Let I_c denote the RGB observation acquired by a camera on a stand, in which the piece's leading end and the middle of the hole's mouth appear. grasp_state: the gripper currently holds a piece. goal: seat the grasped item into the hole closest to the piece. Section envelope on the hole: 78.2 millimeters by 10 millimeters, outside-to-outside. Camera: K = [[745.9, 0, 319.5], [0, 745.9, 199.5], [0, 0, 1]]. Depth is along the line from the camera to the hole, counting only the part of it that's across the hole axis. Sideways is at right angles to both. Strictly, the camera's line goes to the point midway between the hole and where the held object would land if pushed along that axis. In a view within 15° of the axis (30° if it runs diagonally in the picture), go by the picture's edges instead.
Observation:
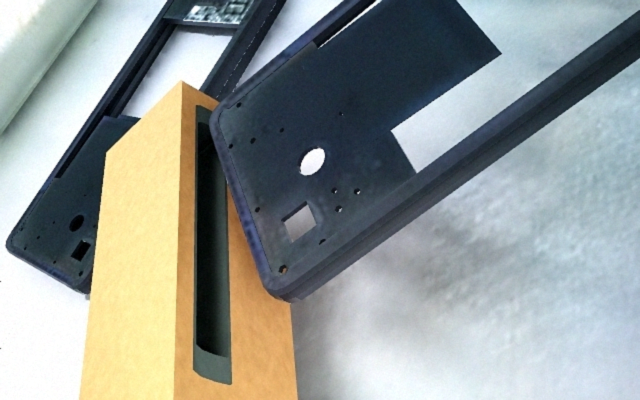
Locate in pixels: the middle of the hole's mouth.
[211, 226]
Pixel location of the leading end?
[237, 204]
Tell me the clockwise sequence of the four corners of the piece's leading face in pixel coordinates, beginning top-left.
[203, 120], [218, 132], [279, 306], [262, 296]
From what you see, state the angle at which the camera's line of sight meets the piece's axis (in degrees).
71
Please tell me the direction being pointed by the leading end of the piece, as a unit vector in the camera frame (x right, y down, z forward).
[-0.78, 0.58, 0.24]
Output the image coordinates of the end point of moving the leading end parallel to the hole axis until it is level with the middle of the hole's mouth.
[215, 221]
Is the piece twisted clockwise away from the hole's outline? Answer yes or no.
No
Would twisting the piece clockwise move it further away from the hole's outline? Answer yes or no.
No
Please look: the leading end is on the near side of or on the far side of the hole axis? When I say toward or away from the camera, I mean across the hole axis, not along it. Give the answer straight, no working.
Far side
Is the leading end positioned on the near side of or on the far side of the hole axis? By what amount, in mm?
3 mm to the far side
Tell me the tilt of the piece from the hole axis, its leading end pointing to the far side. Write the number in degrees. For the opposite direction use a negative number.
-17
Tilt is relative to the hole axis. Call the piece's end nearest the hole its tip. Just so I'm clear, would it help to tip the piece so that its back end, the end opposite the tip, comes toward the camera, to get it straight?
Yes
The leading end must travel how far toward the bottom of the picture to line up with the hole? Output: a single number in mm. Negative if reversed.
0
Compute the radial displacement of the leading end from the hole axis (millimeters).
3
